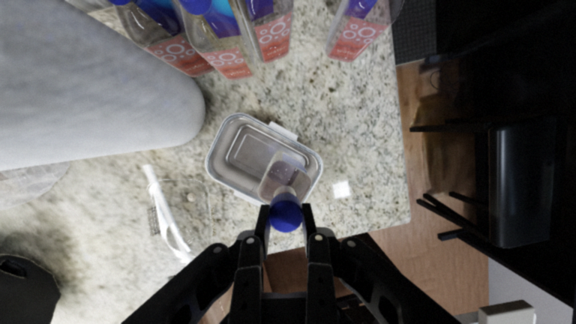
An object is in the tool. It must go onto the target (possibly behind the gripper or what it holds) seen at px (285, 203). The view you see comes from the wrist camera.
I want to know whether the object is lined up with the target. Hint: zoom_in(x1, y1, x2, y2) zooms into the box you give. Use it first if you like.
zoom_in(230, 150, 330, 250)
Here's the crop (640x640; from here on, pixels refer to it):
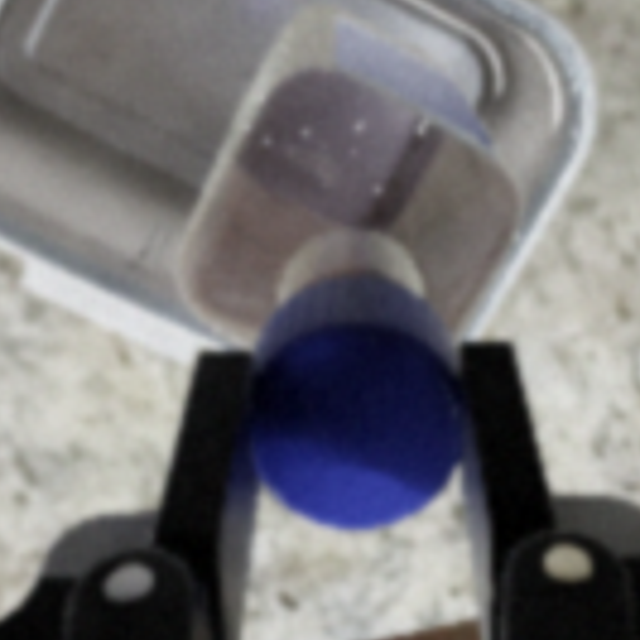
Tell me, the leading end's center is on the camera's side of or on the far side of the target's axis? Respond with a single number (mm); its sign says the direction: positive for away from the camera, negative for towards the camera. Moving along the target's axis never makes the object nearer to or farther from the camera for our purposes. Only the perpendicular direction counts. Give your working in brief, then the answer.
Leading end at (355, 375), target at (352, 343)
Gap along the axis ≈ 15.9 mm
Pushed straight on, it lands at (354, 331)
Its miss has a component of 12.0 px towards the camera
Scale that way ≈ 5.84 px/mm
Offset = 12.0 / 5.84 = 2.1 mm
Answer: -2.1
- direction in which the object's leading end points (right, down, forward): [-0.02, -0.18, 0.98]
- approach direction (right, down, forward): [-0.03, -0.18, 0.98]
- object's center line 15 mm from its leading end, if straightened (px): (357, 425)
